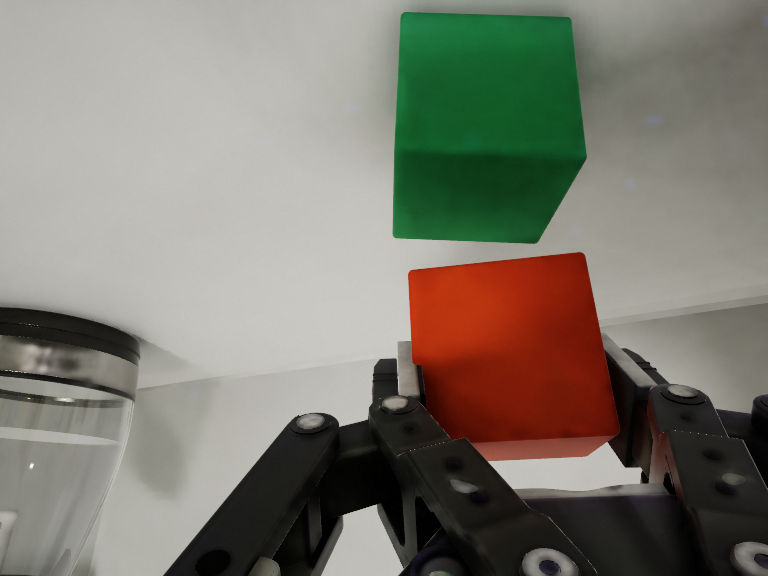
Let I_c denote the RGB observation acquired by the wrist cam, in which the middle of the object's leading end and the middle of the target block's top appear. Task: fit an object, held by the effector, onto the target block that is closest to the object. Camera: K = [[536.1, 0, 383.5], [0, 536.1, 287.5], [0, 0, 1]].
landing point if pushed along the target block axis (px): (492, 241)

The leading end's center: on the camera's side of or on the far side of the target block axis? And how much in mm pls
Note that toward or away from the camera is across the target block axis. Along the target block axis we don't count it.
24.0 mm to the far side
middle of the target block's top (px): (476, 205)

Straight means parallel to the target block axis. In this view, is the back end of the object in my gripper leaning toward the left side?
No

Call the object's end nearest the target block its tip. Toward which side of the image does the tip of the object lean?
Left

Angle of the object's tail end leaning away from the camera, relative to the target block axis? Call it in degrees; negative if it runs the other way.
-1

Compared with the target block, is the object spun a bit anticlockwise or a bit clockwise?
anticlockwise

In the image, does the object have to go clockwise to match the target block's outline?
Yes.
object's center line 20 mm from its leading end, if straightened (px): (495, 353)

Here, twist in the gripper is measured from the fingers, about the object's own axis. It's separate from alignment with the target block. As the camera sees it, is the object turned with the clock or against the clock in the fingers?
against

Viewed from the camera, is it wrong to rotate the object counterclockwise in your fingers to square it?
Yes
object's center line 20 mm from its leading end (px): (500, 352)
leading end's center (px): (493, 292)
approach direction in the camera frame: [0.05, -0.93, 0.37]

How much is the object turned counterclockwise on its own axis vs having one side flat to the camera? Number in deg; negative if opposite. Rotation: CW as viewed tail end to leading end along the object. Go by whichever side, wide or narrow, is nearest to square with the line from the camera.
-3
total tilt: 5°
